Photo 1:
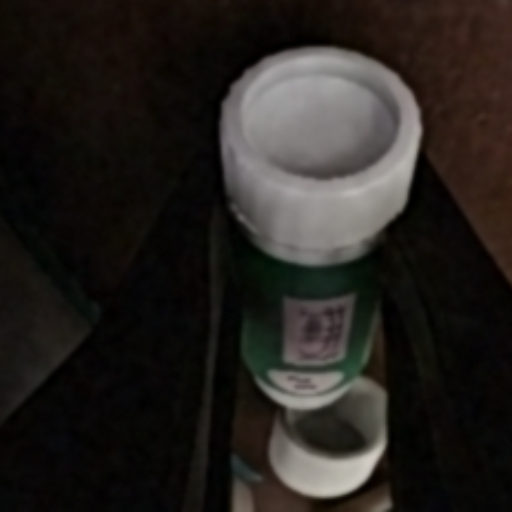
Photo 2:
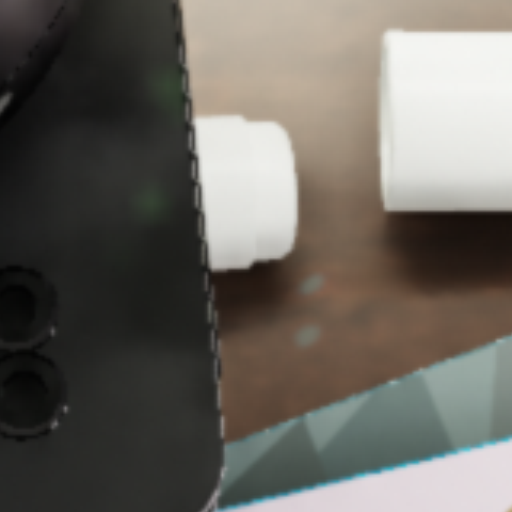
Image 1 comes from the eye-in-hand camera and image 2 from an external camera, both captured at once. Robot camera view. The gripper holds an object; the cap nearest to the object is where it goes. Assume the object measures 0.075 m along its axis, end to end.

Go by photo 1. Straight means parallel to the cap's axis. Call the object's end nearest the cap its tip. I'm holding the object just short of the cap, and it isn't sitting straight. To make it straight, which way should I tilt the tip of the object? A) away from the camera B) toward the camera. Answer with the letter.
B
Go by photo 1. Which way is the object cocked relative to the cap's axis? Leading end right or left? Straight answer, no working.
Right
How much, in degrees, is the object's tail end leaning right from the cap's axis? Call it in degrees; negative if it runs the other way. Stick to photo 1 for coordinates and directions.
-2.7
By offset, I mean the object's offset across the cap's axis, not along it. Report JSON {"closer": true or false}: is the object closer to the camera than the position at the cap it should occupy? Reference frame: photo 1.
{"closer": false}
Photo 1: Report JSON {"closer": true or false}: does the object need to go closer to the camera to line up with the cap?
{"closer": true}
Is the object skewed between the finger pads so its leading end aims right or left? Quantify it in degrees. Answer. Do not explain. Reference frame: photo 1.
Left, 0.8 degrees
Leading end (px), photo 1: (303, 370)
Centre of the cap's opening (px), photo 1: (337, 412)
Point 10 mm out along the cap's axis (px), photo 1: (345, 389)
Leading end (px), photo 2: (284, 189)
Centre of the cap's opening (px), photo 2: (384, 121)
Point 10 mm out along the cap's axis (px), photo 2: (292, 121)
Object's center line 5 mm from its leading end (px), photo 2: (238, 192)
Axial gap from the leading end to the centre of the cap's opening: 10.9 mm
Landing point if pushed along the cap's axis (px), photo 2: (384, 189)
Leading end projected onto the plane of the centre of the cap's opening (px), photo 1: (296, 396)
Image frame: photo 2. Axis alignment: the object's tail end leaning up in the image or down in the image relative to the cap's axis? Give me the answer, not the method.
Down
